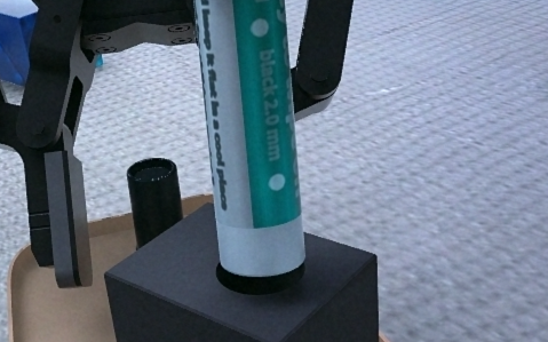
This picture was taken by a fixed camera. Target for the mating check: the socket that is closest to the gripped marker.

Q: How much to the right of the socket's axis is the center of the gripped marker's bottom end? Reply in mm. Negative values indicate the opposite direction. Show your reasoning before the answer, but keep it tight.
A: Leading end at (262, 260), socket at (260, 268)
Gap along the axis ≈ 4.9 mm
Pushed straight in, it lands at (264, 281)
Its miss has a component of 3.4 px to the right
Scale that way ≈ 5.0 px/mm
Offset = 3.4 / 5.0 = 0.7 mm
=> 0.7
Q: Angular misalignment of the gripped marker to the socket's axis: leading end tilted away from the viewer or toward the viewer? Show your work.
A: If it were straight, the gripped marker would be seen about 57° from end-on
It's seen about 67° from end-on
Its top leans 67 - 57 = 10° away from the viewer, so its leading end points toward the viewer
=> Toward
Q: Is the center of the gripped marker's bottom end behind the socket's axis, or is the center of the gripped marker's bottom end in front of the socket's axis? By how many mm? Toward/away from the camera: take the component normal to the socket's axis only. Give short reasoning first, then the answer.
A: Leading end at (262, 260), socket at (260, 268)
Gap along the axis ≈ 4.9 mm
Pushed straight in, it lands at (264, 281)
Its miss has a component of 12.4 px toward the viewer
Scale that way ≈ 2.8 px/mm
Offset = 12.4 / 2.8 = 4.4 mm
=> 4.4 mm in front
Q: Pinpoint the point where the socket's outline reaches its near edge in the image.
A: (262, 294)
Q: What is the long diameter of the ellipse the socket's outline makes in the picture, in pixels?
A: 89
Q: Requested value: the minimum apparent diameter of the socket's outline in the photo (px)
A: 49
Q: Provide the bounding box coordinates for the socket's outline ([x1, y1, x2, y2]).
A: [216, 245, 305, 295]
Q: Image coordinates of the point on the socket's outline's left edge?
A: (215, 272)
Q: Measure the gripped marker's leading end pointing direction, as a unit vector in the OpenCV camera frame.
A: [0.12, 0.96, 0.26]
